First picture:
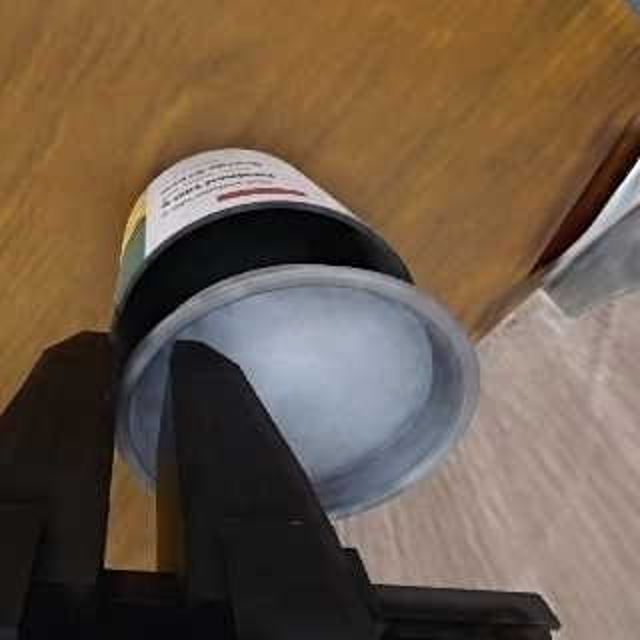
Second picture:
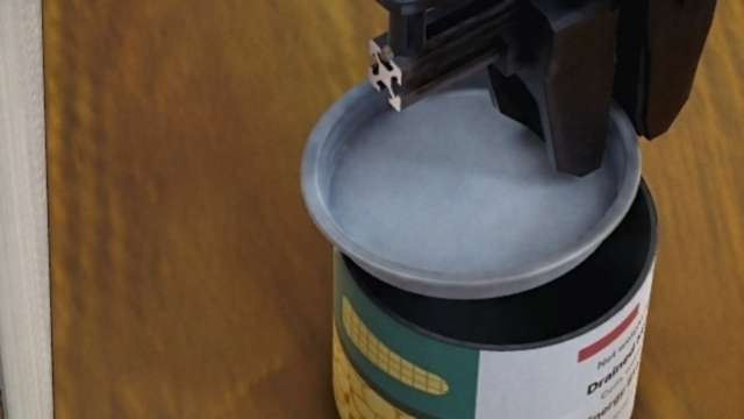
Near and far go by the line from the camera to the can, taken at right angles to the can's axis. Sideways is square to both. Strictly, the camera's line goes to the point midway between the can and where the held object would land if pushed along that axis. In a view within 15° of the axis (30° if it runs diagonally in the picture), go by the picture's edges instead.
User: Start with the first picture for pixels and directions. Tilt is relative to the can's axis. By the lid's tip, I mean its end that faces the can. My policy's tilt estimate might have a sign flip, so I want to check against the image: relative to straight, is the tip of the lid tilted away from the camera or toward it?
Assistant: The tip is tilted toward the camera.

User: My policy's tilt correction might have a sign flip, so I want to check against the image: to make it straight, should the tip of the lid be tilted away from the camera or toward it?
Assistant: The tip should be tilted away from the camera.

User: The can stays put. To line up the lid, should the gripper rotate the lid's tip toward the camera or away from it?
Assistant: Rotate the tip 7° away from the camera.

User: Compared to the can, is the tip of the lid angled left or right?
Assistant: Right.

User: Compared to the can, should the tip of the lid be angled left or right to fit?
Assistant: Left.

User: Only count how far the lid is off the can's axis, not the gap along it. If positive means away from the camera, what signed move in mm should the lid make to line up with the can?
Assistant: -5 mm
